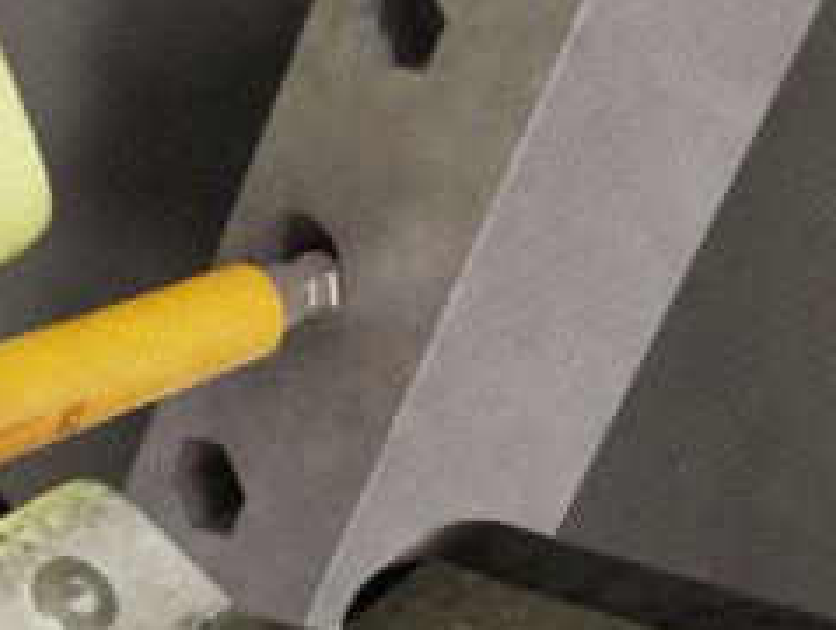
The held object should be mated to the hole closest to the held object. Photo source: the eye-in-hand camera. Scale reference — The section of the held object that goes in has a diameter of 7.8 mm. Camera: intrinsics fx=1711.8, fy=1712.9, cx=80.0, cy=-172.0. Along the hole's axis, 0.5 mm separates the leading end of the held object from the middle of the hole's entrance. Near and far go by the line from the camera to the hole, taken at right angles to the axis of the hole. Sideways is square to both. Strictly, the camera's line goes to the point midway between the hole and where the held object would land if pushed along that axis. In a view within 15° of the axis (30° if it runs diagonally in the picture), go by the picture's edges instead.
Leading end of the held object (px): (330,278)
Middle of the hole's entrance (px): (297,266)
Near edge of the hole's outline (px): (338,254)
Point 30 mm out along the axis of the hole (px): (50,333)
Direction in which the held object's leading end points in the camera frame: [0.72, -0.05, 0.70]
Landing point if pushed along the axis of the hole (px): (333,277)
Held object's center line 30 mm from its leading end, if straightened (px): (80,349)

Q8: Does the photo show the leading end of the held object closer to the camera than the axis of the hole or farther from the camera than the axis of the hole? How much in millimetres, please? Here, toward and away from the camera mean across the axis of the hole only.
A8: Closer, 3.8 mm

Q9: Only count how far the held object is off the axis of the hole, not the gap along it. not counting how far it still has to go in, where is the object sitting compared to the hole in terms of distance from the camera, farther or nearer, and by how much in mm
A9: nearer, 3.8 mm
